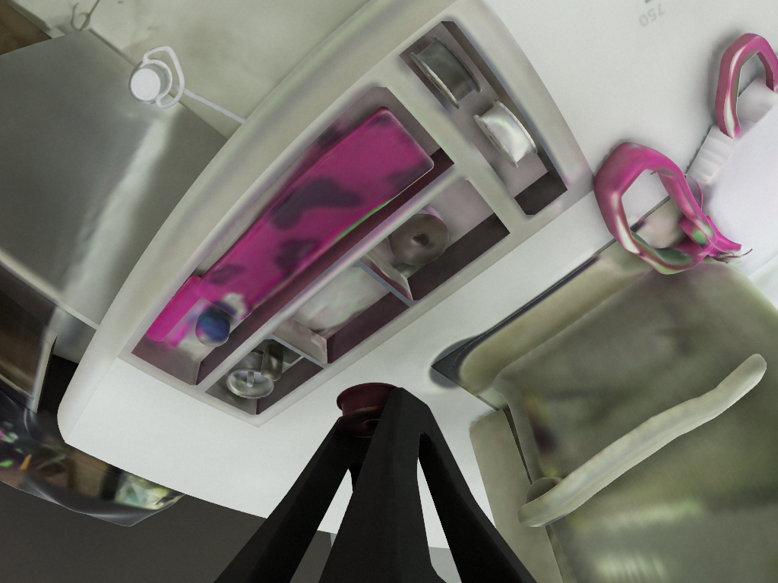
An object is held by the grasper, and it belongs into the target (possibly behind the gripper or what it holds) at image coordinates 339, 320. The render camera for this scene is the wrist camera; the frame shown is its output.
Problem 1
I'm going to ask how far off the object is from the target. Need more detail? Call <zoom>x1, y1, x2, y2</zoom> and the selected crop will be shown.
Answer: <zoom>230, 200, 490, 460</zoom>
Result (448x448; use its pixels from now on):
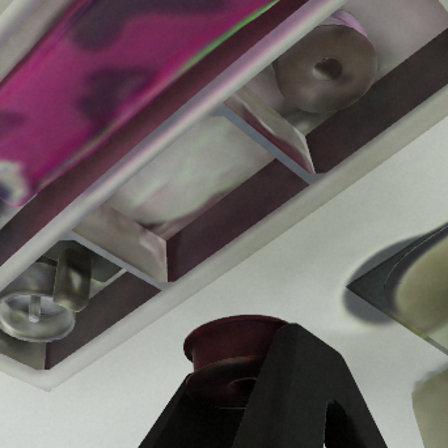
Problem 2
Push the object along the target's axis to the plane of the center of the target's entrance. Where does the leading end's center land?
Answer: x=223, y=203
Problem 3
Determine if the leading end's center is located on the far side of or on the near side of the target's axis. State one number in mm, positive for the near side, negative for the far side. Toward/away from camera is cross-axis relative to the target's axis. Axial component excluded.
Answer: 0.3
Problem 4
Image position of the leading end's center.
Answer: x=241, y=343
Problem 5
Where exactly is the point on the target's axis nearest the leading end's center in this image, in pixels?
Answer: x=199, y=348
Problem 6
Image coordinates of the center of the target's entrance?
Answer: x=188, y=208
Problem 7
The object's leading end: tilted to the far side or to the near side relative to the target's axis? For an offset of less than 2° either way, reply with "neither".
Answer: near side
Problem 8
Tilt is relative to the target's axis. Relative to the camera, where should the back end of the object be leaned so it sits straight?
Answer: Toward the camera
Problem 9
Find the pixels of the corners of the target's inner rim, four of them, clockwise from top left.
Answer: x=70, y=230, x=214, y=108, x=310, y=184, x=167, y=286
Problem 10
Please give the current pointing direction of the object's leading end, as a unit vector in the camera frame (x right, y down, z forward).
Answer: [-0.12, -0.73, 0.67]
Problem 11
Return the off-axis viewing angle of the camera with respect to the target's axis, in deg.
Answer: 44
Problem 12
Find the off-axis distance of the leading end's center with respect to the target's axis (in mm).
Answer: 7.6
